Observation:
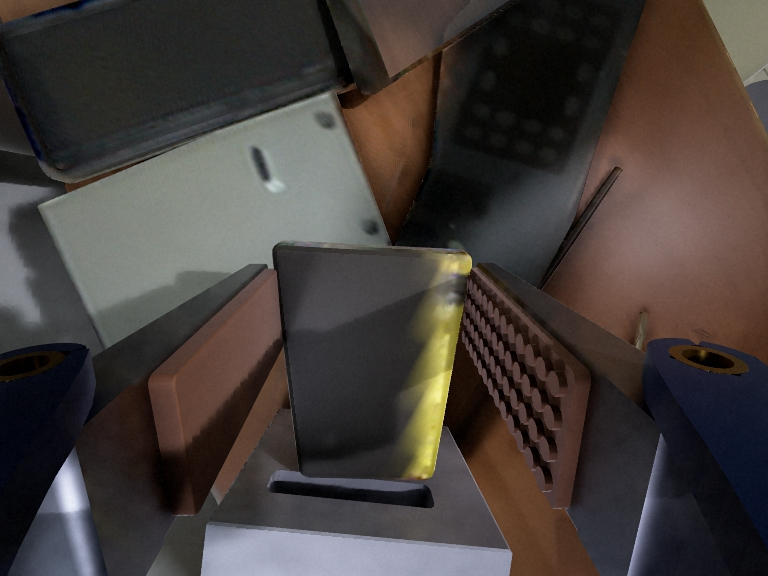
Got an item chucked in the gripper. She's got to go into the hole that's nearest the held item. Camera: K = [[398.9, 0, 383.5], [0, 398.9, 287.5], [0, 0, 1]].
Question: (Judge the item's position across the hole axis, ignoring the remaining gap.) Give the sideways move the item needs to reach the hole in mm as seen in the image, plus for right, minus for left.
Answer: -3.7 mm
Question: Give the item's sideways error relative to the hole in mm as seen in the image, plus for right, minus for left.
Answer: +3.7 mm
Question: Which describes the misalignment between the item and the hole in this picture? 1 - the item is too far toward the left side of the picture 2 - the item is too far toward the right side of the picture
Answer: 2
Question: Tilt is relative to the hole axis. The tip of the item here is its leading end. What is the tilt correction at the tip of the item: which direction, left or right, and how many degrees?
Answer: Left, 5°
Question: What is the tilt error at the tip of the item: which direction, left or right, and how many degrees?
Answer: Right, 5°
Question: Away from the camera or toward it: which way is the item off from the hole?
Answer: away
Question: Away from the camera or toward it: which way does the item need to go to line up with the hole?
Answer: toward
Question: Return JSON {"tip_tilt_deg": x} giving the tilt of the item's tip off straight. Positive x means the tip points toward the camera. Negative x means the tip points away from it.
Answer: {"tip_tilt_deg": -15}
